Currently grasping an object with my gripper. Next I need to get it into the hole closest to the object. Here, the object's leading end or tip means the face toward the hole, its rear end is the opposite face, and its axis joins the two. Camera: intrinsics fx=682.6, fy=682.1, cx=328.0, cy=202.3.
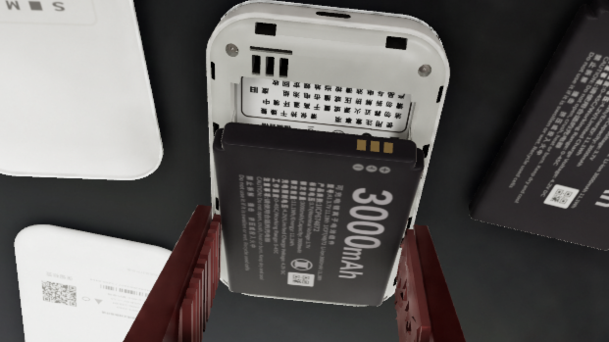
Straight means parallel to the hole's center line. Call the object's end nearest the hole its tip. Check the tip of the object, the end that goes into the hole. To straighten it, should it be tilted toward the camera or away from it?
Away from it
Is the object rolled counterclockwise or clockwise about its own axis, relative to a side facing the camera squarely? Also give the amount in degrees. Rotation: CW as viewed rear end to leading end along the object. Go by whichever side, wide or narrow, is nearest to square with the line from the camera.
0 degrees
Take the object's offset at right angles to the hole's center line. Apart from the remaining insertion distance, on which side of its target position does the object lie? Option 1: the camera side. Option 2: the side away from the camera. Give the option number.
1
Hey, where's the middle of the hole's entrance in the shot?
(315, 195)
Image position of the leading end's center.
(312, 217)
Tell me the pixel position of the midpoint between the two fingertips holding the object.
(309, 251)
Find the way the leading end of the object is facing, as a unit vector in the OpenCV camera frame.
[0.07, -0.83, 0.56]
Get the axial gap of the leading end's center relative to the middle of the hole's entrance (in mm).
14.6
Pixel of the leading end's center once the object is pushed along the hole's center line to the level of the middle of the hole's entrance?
(316, 182)
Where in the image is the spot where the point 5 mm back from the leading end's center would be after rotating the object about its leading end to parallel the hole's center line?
(311, 230)
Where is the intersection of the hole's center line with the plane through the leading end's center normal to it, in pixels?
(311, 230)
